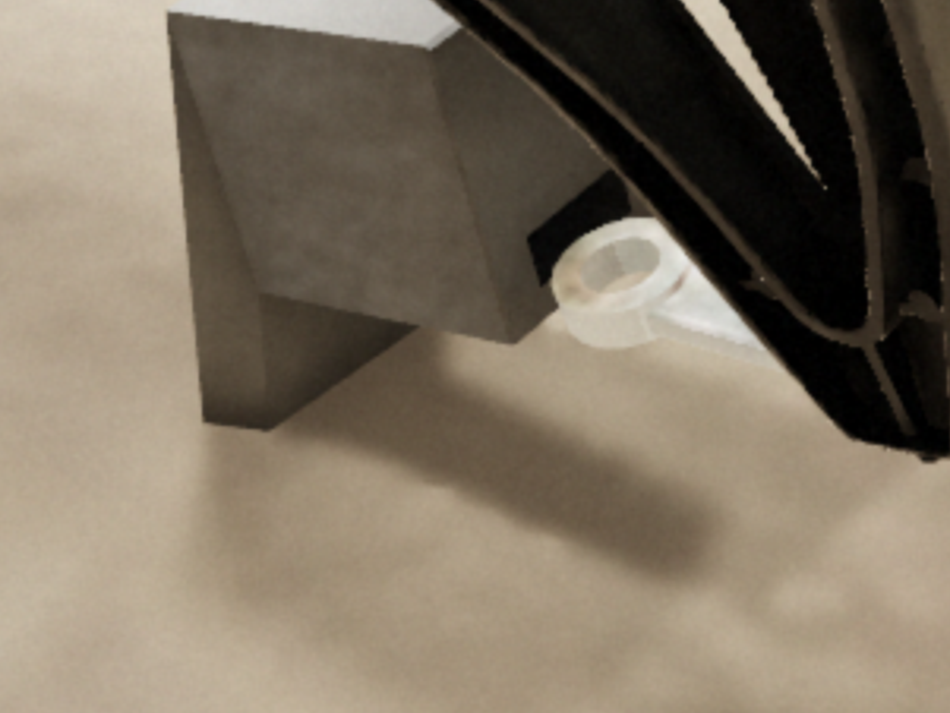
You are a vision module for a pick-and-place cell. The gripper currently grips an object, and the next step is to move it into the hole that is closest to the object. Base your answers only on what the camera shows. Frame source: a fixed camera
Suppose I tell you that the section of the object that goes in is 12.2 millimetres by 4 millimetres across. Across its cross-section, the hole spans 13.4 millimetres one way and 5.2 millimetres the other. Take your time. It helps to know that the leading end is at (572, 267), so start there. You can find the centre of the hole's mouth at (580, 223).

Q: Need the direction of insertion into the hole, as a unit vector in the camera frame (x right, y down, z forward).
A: [-0.71, -0.14, 0.69]
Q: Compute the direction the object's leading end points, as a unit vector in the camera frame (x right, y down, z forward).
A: [-0.71, -0.20, 0.68]
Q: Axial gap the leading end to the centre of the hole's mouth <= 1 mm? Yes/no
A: no
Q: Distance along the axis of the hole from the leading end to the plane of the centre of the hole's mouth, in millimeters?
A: 3.7 mm
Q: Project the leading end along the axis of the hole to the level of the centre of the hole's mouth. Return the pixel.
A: (540, 261)
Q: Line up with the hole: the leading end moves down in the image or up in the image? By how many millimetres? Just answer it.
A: 3.9 mm up
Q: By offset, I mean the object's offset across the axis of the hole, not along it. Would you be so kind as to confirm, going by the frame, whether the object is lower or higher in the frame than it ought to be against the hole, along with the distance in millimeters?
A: Lower, 3.9 mm
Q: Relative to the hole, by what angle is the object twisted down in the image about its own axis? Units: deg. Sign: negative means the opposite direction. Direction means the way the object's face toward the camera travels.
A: +9.5
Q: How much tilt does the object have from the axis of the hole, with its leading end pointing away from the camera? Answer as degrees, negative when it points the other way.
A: -0.7
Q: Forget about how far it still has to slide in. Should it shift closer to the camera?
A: No
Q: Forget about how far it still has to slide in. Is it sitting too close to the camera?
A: Yes
